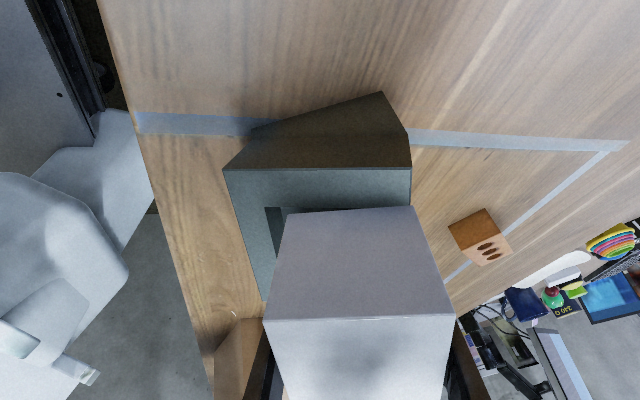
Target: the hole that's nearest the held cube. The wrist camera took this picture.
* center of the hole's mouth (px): [325, 252]
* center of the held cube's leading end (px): [352, 255]
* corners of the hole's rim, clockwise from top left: [263, 206], [380, 208], [380, 294], [283, 286]
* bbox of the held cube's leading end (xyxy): [287, 204, 413, 296]
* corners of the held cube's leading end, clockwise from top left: [287, 213], [413, 204], [408, 291], [305, 296]
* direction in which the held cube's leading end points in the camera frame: [0.05, -0.54, 0.84]
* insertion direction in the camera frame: [0.19, -0.53, 0.83]
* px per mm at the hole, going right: 1.6
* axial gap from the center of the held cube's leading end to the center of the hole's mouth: 5.5 mm
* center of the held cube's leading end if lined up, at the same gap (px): [323, 259]
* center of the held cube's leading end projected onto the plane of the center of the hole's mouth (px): [353, 249]
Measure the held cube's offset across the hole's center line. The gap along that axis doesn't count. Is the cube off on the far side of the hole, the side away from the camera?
No
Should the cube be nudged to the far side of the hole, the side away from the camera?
Yes
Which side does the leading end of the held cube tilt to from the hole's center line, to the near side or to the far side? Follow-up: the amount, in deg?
1° to the far side
